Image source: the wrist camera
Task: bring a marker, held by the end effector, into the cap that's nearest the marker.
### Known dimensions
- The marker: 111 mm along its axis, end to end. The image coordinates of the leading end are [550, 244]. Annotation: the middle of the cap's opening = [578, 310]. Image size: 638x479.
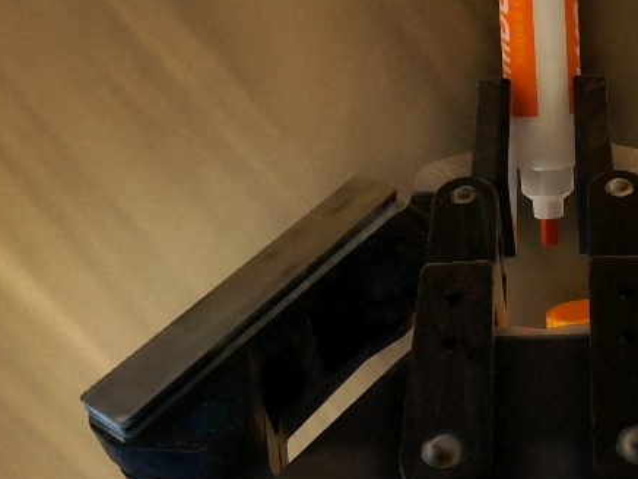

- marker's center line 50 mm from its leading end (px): [539, 29]
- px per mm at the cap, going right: 4.1
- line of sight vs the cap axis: 71 deg
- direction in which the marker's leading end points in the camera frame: [0.05, 0.98, 0.18]
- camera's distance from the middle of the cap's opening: 21.4 cm
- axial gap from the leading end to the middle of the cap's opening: 17.5 mm
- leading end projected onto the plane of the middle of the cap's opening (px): [559, 315]
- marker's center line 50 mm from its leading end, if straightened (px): [521, 31]

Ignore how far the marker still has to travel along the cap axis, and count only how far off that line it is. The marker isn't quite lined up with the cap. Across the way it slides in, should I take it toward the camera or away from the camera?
away

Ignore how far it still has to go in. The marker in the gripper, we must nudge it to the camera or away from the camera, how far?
Away from the camera, 2.0 mm.

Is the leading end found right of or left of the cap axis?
left

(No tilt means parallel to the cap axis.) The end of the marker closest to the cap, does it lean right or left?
It leans left.

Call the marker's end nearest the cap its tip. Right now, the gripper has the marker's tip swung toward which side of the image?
Left

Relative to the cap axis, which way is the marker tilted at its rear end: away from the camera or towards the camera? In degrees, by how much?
0 deg
